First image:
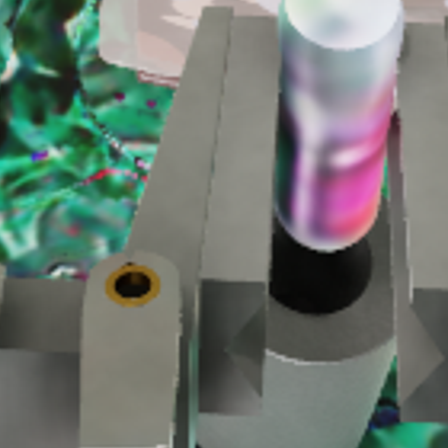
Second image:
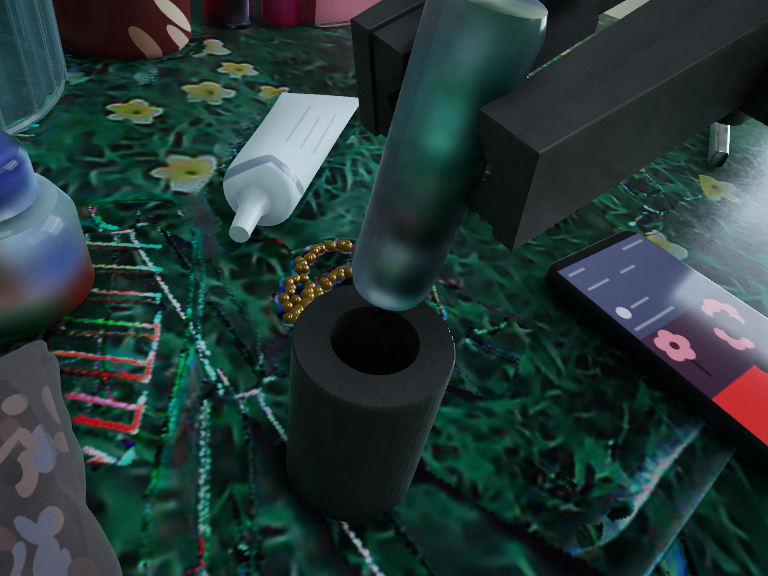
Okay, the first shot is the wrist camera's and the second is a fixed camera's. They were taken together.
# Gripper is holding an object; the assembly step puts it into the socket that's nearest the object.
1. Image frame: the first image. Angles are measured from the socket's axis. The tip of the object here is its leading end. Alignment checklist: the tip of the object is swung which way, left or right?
right
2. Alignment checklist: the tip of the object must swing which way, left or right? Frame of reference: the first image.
left
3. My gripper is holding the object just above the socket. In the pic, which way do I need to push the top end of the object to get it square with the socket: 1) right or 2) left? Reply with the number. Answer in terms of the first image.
1
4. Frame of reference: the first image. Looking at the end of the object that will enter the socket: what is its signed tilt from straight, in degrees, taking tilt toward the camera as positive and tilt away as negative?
-4°
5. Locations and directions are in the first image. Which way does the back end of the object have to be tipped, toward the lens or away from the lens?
Away from the lens
